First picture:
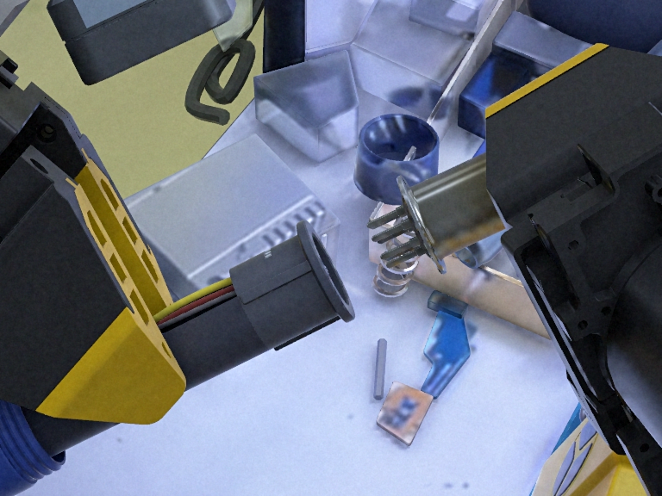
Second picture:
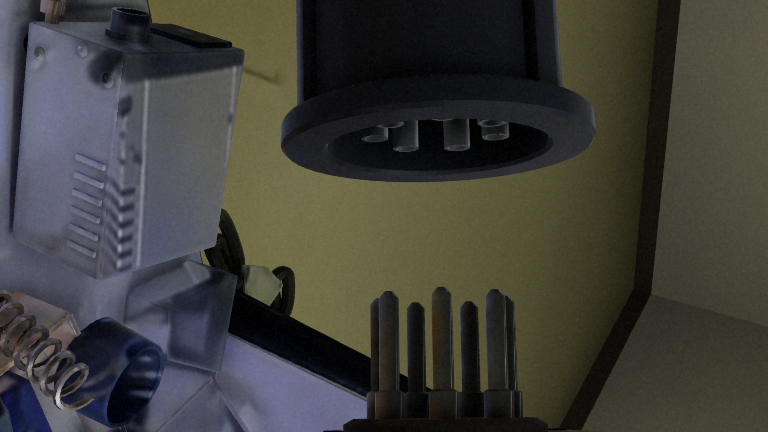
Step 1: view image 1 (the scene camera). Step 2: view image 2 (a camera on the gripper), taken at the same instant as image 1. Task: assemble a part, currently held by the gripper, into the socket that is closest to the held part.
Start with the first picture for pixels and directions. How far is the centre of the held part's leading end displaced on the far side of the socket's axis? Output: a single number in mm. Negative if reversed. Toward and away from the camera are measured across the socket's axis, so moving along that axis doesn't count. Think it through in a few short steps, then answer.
The first picture: leading end at [377, 245], socket at [330, 269]
The second picture: leading end at [441, 295], socket at [437, 149]
Let g be the gap along the axis, d the offset away from the first picture's camera, and s the offset downward in the first picture
s ≈ 0.0 mm
In the first picture it looks 14.0 mm out along the axis: 1.0 g + 0.09 d = 14.0
In the second picture it looks 0.0 mm across the axis (right is positive): -0.55 d - 0.84 s = 0.0
Solving: g = 14.0 mm, d = 0.0 mm
Answer: 0.0
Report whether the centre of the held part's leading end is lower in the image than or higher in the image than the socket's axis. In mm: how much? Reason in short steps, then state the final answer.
Leading end at [377, 245], socket at [330, 269]
Gap along the axis ≈ 14.1 mm
Pushed straight in, it lands at [330, 269]
Its miss has a component of 0.0 px down in the image
Scale that way ≈ 3.73 px/mm
Offset = 0.0 / 3.73 = 0.0 mm
Answer: 0.0 mm
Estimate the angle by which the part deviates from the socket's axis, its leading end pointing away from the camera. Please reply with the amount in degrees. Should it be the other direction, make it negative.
1
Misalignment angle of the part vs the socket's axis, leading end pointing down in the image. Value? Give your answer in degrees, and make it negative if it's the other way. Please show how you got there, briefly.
Leading end at [377, 245]
30 mm back along its center line: [478, 198]
If it were straight, that would be at [477, 195]
The difference has a component of 3.0 px down in the image
At about 3.76 px/mm, that's 3.0 / 3.76 = 0.8 mm
Its rear end leans asin(0.8 / 30) = 2° that way, so its leading end points up in the image
Answer: -2
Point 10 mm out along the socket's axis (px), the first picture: [363, 252]
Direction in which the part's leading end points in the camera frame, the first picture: [-0.90, 0.42, 0.11]
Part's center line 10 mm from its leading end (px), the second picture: [444, 404]
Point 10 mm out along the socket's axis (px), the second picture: [440, 252]
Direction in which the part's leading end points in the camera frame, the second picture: [-0.01, -0.98, 0.20]
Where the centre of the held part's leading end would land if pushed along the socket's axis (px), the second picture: [437, 149]
